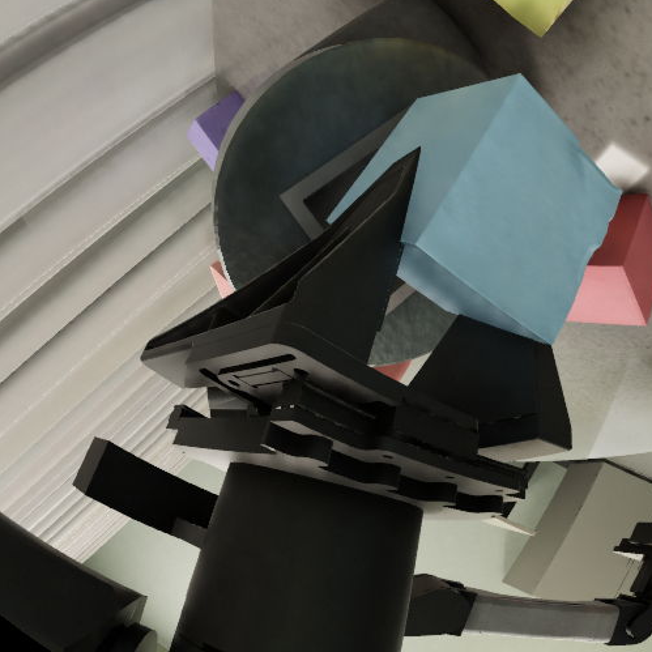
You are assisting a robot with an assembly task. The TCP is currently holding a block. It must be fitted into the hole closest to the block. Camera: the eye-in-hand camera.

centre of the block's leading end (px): [430, 207]
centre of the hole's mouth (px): [395, 216]
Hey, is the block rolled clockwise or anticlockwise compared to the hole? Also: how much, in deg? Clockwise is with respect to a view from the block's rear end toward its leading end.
anticlockwise, 14°
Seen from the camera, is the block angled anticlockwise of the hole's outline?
Yes
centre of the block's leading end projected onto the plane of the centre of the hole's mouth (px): [395, 188]
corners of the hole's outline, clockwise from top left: [302, 200], [411, 122], [474, 225], [380, 302]
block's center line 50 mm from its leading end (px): [518, 214]
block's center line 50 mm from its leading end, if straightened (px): [503, 244]
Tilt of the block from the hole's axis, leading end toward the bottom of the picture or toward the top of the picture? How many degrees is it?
down, 10°
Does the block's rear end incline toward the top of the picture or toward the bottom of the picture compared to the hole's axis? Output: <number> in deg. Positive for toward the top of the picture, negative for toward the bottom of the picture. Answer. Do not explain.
10
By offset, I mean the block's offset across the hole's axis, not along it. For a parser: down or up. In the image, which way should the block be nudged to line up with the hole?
down
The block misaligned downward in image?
No
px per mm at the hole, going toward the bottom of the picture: 2.1
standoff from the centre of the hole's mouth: 35.2 mm
